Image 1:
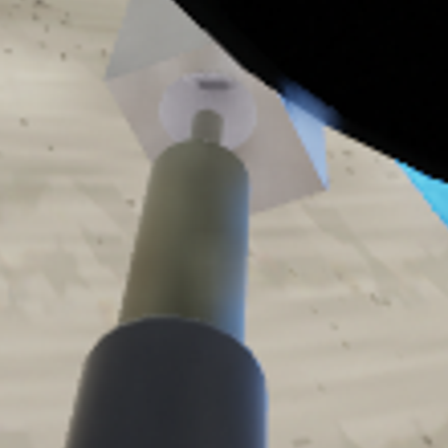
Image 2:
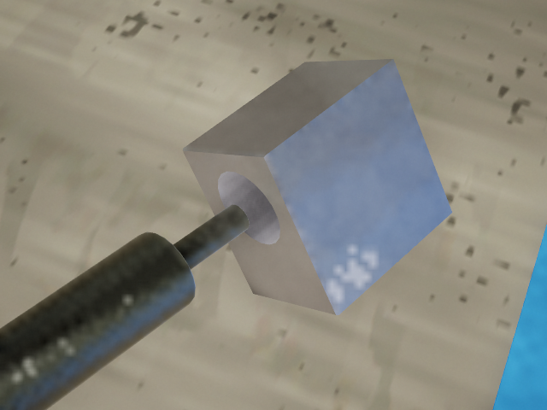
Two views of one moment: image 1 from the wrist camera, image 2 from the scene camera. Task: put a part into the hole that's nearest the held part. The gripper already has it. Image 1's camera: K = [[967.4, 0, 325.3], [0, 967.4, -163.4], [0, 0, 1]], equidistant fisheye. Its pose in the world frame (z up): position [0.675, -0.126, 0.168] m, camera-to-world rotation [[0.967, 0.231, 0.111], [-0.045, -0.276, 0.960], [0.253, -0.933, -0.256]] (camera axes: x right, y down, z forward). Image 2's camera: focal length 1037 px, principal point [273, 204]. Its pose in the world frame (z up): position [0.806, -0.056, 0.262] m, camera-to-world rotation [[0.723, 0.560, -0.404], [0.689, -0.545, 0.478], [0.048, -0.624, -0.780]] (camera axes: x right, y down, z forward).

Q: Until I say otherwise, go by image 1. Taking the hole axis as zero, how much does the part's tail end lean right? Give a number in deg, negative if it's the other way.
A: 0
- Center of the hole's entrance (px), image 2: [248, 208]
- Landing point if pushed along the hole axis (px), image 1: [208, 114]
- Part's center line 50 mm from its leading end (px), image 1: [191, 245]
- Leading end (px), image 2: [239, 216]
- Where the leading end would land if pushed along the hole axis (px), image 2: [248, 209]
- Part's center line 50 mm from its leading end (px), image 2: [94, 318]
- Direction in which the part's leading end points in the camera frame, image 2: [0.70, -0.50, 0.52]
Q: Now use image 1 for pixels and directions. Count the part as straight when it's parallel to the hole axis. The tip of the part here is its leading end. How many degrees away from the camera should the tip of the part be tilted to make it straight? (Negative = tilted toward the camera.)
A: -4°
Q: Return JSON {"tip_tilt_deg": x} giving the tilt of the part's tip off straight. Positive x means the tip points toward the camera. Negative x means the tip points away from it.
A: {"tip_tilt_deg": -4}
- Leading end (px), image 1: [207, 122]
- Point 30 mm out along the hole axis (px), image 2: [167, 271]
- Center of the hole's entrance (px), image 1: [208, 113]
